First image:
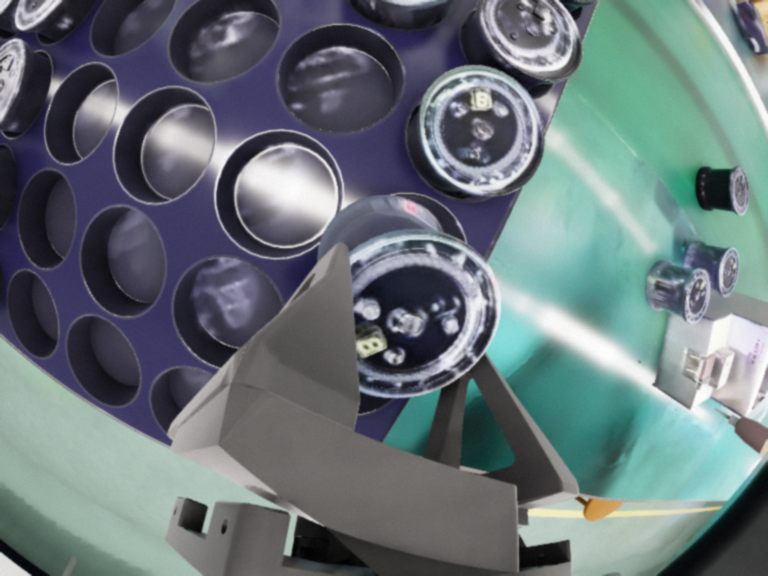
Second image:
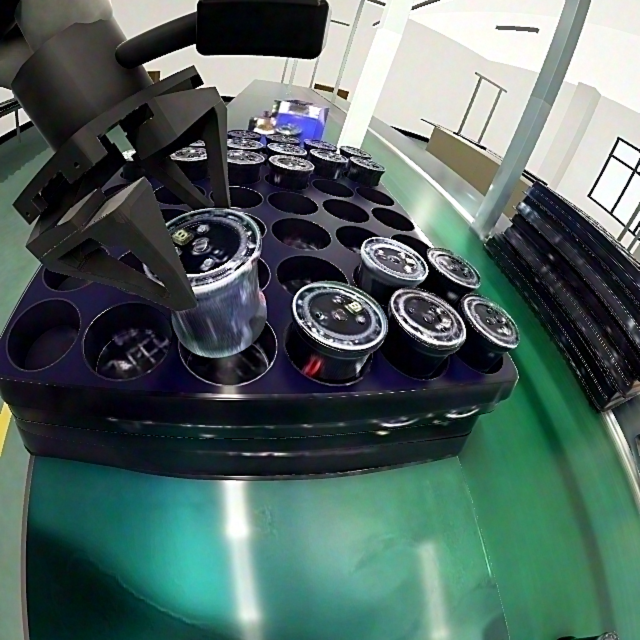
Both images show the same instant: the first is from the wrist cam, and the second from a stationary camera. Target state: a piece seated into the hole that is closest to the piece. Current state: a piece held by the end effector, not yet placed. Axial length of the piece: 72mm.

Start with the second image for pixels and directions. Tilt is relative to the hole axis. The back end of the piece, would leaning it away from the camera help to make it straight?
Yes

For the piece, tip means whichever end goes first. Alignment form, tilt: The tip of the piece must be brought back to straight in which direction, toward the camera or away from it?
The tip must be brought back 7° toward the camera.

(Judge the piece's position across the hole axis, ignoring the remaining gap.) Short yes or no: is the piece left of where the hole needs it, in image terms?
Yes

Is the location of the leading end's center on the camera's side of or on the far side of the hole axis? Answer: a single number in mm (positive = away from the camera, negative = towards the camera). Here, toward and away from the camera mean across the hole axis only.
+16

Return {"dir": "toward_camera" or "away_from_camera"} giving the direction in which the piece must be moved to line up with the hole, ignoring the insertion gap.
{"dir": "toward_camera"}

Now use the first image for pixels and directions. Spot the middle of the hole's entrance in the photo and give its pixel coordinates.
(407, 257)

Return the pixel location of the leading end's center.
(381, 257)

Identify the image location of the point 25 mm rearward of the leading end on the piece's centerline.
(389, 275)

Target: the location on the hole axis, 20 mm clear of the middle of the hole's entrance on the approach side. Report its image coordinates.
(415, 262)

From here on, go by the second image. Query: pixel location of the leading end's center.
(220, 317)

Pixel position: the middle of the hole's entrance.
(227, 342)

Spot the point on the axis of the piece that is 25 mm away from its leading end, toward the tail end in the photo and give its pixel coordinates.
(214, 295)

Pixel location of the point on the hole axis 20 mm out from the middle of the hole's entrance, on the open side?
(227, 323)

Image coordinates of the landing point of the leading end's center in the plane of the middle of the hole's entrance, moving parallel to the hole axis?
(220, 326)

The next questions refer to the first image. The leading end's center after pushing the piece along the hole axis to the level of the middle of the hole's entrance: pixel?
(379, 254)

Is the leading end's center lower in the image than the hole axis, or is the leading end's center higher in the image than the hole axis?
higher
